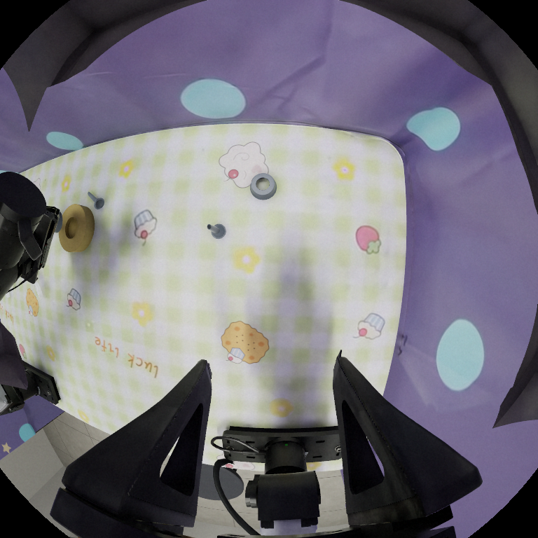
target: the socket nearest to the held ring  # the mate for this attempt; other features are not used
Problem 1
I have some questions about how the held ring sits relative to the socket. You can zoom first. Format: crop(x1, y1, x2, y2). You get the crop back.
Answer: crop(20, 170, 120, 270)
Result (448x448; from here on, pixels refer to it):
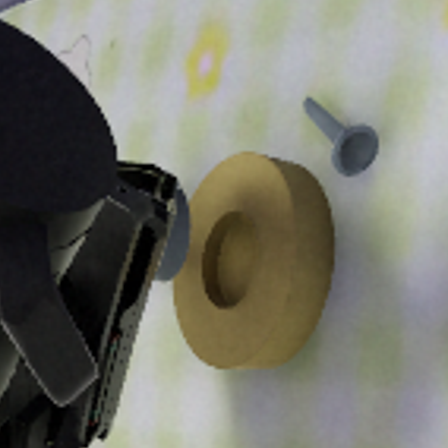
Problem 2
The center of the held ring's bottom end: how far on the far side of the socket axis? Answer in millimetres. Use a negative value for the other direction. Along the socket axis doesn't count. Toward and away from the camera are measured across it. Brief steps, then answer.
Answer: Leading end at [165, 231], socket at [228, 259]
Gap along the axis ≈ 36.2 mm
Pushed straight in, it lands at [233, 241]
Its miss has a component of 2.4 px to the near side
Scale that way ≈ 1.46 px/mm
Offset = 2.4 / 1.46 = 1.6 mm
So: -1.6
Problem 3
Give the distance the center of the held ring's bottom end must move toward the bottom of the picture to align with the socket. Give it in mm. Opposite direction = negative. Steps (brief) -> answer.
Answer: Leading end at [165, 231], socket at [228, 259]
Gap along the axis ≈ 36.2 mm
Pushed straight in, it lands at [233, 241]
Its miss has a component of 18.2 px toward the top of the picture
Scale that way ≈ 2.65 px/mm
Offset = 18.2 / 2.65 = 6.9 mm
So: +6.9
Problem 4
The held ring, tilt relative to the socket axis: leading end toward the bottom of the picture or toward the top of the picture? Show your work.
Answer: Leading end at [165, 231]
10 mm back along its center line: [144, 231]
If it were straight, that would be at [145, 228]
The difference has a component of 3.4 px toward the bottom of the picture
At about 2.91 px/mm, that's 3.4 / 2.91 = 1.2 mm
Its tail end leans asin(1.2 / 10) = 7° that way, so its leading end points toward the top of the picture
So: up
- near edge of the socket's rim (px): [256, 263]
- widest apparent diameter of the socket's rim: 99 px
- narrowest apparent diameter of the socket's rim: 54 px
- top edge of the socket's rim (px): [237, 210]
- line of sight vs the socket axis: 51°
